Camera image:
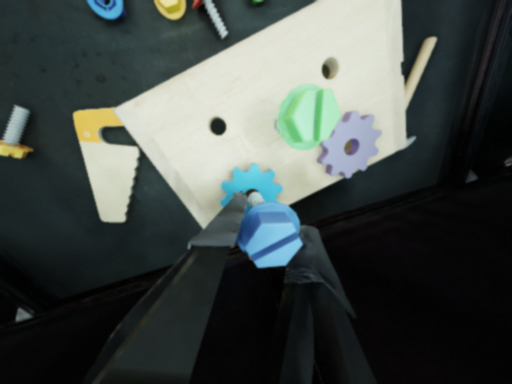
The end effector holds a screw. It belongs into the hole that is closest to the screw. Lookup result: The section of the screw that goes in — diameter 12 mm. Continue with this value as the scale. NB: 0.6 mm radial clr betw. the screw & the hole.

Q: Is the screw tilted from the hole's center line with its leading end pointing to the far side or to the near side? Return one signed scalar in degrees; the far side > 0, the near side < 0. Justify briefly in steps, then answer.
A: If it were straight, the screw would be seen about 25° from end-on
It's seen about 24° from end-on
Its rear end leans 25 - 24 = 1° to the near side, so its leading end points to the far side
So: 1
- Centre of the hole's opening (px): (252, 196)
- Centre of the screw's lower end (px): (255, 197)
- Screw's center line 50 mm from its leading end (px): (270, 234)
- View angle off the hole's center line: 24°
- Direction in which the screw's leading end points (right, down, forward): [-0.16, -0.34, 0.93]
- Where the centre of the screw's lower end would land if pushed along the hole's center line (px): (254, 195)
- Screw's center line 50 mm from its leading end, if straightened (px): (269, 236)
